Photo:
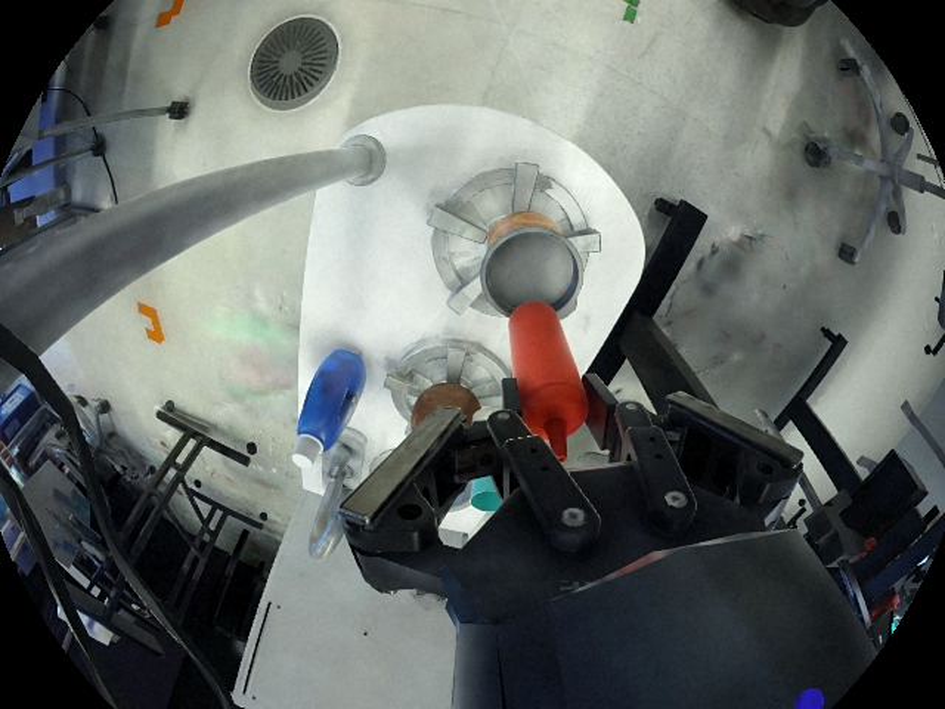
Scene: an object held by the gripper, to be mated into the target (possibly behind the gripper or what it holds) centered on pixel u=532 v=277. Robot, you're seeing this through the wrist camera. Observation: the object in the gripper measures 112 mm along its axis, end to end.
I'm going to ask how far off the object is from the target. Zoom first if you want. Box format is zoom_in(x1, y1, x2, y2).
zoom_in(340, 200, 670, 530)
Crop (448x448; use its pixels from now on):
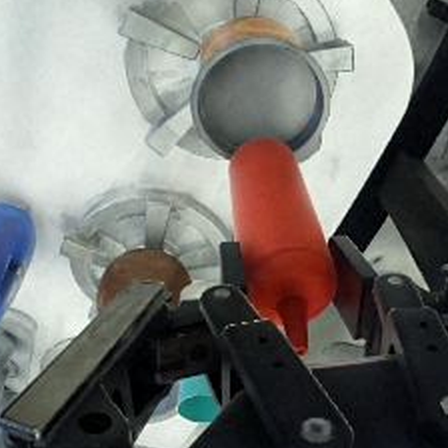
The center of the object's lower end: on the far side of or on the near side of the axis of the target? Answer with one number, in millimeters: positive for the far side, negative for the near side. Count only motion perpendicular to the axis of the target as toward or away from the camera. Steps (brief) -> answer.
Leading end at (262, 168), target at (261, 105)
Gap along the axis ≈ 3.7 mm
Pushed straight in, it lands at (262, 165)
Its miss has a component of 58.2 px to the far side
Scale that way ≈ 1.88 px/mm
Offset = 58.2 / 1.88 = 31.0 mm
Answer: 31.0
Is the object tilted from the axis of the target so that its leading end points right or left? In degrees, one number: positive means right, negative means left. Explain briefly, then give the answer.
Leading end at (262, 168)
50 mm back along its center line: (276, 229)
If it were straight, that would be at (275, 229)
The difference has a component of 0.7 px right
At about 2.49 px/mm, that's 0.7 / 2.49 = 0.3 mm
Its back end leans asin(0.3 / 50) = 0° that way
Answer: 0
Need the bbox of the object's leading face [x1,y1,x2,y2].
[228, 137, 296, 198]
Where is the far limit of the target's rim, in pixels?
(274, 159)
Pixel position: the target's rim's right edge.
(322, 90)
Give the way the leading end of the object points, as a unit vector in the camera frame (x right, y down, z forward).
[0.04, -0.56, 0.83]
